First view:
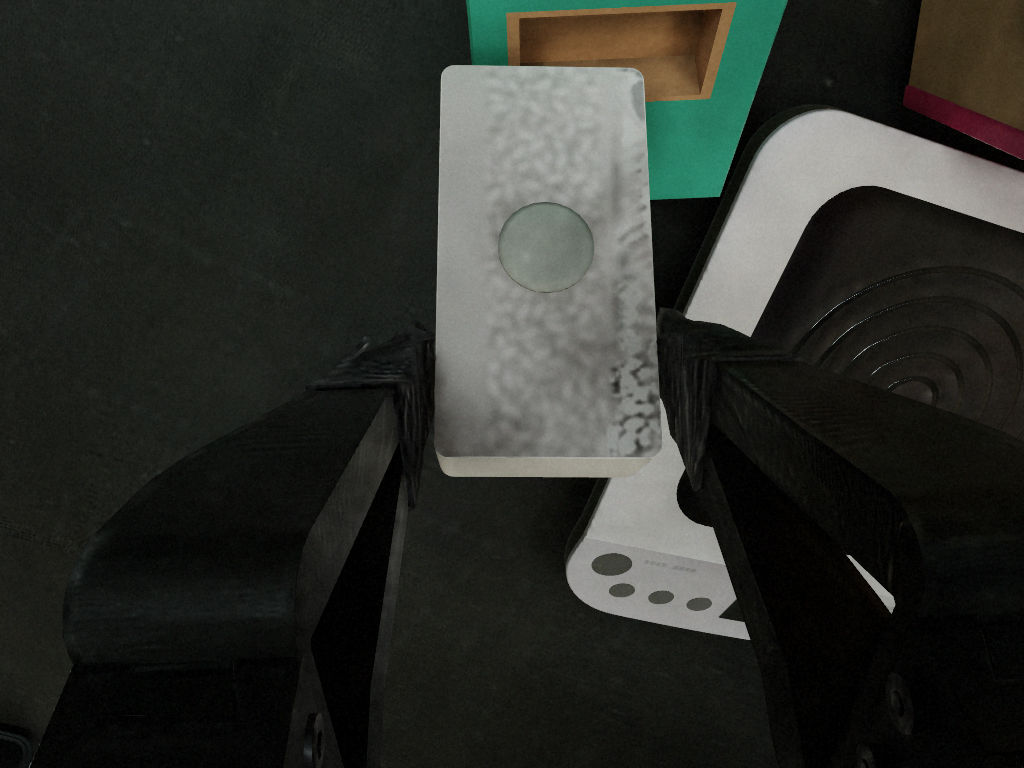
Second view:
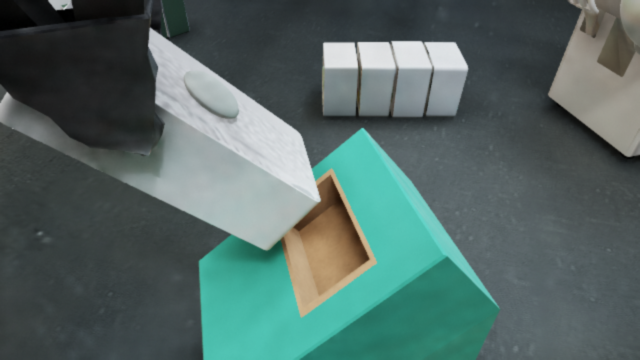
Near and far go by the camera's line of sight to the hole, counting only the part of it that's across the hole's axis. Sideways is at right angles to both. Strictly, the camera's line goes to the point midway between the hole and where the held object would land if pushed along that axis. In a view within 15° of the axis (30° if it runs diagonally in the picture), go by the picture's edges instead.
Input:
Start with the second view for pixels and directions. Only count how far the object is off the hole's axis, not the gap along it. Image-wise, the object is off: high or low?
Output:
High
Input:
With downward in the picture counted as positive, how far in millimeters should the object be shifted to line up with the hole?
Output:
+5 mm
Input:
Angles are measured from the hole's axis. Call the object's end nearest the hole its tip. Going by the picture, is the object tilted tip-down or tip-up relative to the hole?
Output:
tip-up
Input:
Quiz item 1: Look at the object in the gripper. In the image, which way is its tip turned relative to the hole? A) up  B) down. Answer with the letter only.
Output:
A
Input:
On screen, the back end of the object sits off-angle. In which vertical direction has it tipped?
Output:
Down
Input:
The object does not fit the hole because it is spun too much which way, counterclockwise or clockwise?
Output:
clockwise
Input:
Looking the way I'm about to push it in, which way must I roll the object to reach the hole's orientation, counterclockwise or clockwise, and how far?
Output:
Counterclockwise, 3°.
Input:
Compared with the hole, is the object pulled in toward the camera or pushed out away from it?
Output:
Pushed out
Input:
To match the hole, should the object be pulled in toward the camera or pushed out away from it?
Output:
Pulled in
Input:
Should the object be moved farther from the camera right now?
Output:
No
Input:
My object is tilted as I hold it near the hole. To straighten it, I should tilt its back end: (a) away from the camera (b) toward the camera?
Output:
b
